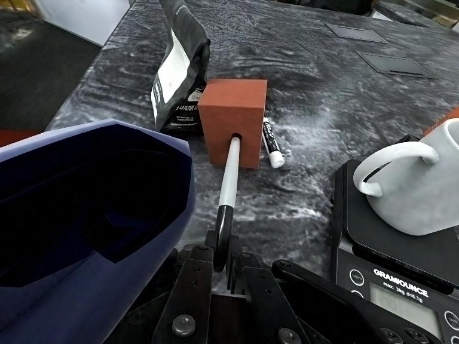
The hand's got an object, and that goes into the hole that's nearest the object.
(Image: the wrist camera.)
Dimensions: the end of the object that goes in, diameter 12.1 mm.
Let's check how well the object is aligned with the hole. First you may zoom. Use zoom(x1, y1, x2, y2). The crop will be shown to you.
zoom(180, 90, 280, 190)
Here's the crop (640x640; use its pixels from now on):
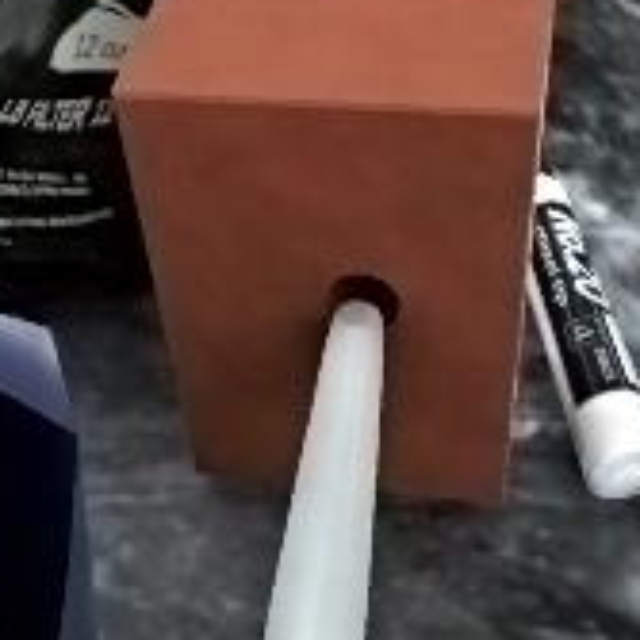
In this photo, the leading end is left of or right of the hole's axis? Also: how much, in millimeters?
Left, 0.3 mm
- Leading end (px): (359, 311)
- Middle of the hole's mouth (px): (363, 303)
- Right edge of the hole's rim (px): (399, 312)
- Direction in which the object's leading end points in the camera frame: [0.12, -0.79, 0.60]
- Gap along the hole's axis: 0.2 mm
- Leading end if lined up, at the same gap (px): (362, 304)
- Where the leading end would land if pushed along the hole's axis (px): (359, 310)
